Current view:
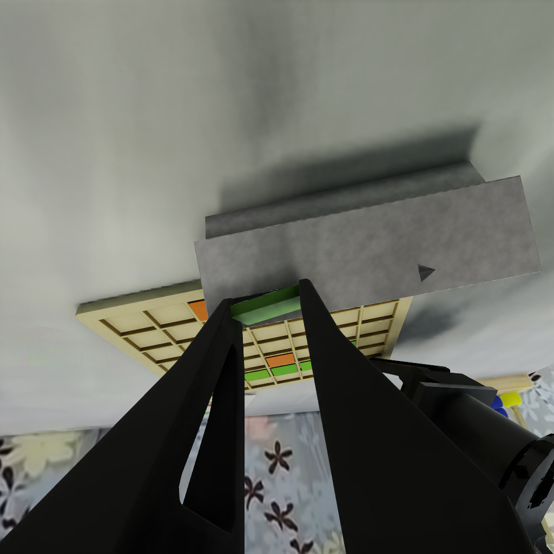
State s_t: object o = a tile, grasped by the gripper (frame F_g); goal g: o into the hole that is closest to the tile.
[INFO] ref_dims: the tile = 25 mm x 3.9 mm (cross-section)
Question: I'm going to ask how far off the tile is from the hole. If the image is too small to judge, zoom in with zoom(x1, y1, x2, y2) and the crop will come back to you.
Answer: zoom(210, 230, 400, 420)
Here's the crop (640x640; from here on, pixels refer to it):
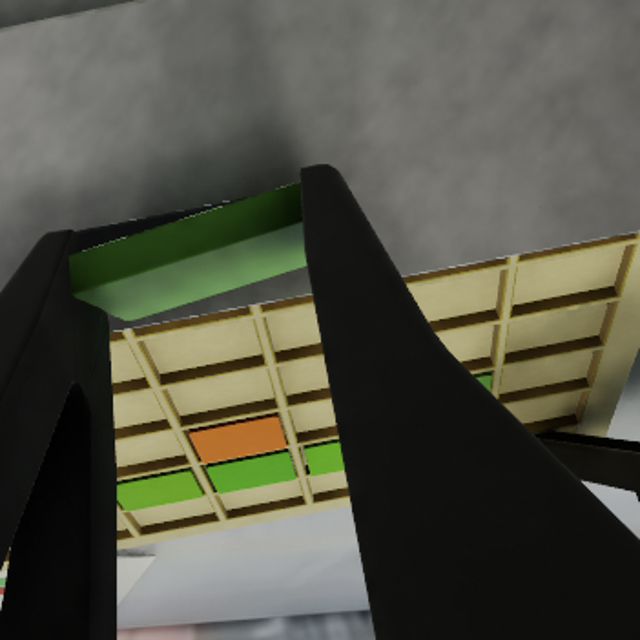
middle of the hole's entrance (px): (174, 248)
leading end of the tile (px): (224, 274)
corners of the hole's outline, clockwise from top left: (45, 236), (291, 188), (305, 259), (58, 307)
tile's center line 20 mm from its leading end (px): (195, 246)
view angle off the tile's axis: 12 deg
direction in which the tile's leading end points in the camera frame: [0.14, 0.24, 0.96]
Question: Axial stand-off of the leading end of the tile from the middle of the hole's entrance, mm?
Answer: Unclear from nearly end-on: probably 0 to 13 mm. A look from the side would help.
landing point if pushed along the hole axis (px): (225, 273)
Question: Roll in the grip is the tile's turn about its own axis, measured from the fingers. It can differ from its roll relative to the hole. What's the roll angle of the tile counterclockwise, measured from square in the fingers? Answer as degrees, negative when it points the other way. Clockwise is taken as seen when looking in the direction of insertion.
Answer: +9
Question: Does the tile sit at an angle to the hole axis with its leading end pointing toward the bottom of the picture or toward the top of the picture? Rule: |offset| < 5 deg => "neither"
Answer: down
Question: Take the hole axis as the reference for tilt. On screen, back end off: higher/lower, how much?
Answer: Higher, 12°
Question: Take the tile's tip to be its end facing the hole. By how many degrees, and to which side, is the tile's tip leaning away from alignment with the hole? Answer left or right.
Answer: 5 degrees, right
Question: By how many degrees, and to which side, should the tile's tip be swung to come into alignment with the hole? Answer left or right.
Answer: 5 degrees, left
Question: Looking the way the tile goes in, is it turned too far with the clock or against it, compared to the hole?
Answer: Against it
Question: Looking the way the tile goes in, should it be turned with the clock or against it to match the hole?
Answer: With it
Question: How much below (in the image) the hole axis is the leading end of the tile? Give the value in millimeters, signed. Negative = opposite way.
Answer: +3.0
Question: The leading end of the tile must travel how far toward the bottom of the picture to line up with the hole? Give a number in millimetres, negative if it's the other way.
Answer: -3.0
